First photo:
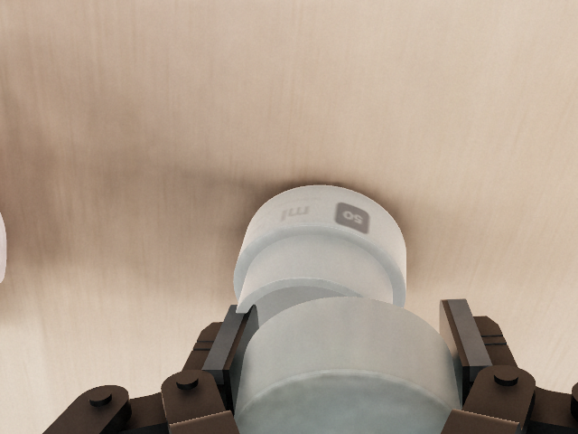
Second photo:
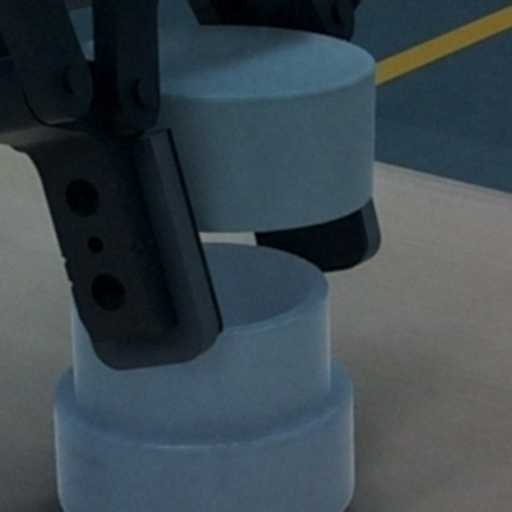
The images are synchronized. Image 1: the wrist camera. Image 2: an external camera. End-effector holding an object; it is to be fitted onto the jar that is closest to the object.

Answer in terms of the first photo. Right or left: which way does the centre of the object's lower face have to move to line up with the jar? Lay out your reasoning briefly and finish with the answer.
Leading end at x=346, y=373, jar at x=310, y=338
Gap along the axis ≈ 13.8 mm
Pushed straight on, it lands at x=350, y=334
Its miss has a component of 38.9 px right
Scale that way ≈ 3.67 px/mm
Offset = 38.9 / 3.67 = 10.6 mm
=> Left

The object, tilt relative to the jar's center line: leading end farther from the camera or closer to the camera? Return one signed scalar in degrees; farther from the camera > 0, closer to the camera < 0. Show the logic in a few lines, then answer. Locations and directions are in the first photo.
If it were straight, the object would be seen about 49° from end-on
It's seen about 49° from end-on
Its tail end leans 49 - 49 = 0°
=> 0

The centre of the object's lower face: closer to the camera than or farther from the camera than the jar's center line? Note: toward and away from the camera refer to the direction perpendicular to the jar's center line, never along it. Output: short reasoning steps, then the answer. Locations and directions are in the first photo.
The first photo: leading end at x=346, y=373, jar at x=310, y=338
The second photo: leading end at x=217, y=188, jar at x=199, y=286
Let g be the gap along the axis, d the offset away from the first photo's camera, and s the offset to the right in the first photo
s ≈ 10.6 mm
In the first photo it looks 7.2 mm out along the axis: 0.73 g + 0.68 d - 0.03 s = 7.2
In the second photo it looks 16.7 mm out along the axis: 0.93 g - 0.23 d + 0.28 s = 16.7
Solving: g = 13.8 mm, d = -3.8 mm
=> Closer
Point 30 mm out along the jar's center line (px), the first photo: x=296, y=429
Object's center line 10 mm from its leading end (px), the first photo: x=346, y=405
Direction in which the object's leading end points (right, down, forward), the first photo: [0.07, -0.59, 0.81]
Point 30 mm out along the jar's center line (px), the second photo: x=193, y=119
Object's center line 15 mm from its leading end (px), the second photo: x=218, y=104
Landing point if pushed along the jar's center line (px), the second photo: x=219, y=263
